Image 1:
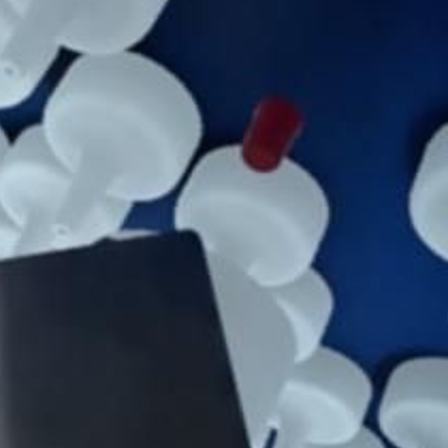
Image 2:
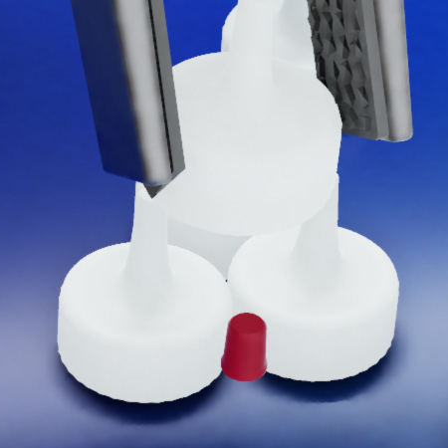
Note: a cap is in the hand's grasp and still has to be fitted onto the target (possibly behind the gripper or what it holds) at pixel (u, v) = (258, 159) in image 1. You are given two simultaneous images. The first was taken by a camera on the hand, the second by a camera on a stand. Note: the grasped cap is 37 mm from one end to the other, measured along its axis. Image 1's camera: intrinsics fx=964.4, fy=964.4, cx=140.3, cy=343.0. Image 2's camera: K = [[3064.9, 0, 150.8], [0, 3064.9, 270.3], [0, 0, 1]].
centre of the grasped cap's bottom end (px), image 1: [187, 311]
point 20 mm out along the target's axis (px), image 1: [213, 253]
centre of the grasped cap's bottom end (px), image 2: [236, 171]
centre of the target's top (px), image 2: [247, 323]
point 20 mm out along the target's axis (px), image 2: [255, 234]
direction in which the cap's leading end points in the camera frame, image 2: [-0.07, 0.74, 0.67]
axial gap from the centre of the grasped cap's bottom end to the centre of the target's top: 33.5 mm
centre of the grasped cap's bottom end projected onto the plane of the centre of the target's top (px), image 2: [224, 322]
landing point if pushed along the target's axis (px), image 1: [266, 144]

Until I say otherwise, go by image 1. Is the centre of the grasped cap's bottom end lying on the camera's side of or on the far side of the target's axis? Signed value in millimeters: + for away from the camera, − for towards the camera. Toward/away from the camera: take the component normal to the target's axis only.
-4.0

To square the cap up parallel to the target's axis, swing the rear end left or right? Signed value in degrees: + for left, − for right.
-3

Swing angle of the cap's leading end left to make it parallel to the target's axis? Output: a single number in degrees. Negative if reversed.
3

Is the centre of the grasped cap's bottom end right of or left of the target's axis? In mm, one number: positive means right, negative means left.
0.1

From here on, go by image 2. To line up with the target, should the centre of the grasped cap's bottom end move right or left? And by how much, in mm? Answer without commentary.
right, 4.0 mm

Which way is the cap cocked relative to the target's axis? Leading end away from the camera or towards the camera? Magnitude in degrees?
away, 3°

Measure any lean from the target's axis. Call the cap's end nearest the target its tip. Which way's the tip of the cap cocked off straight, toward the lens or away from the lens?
Away
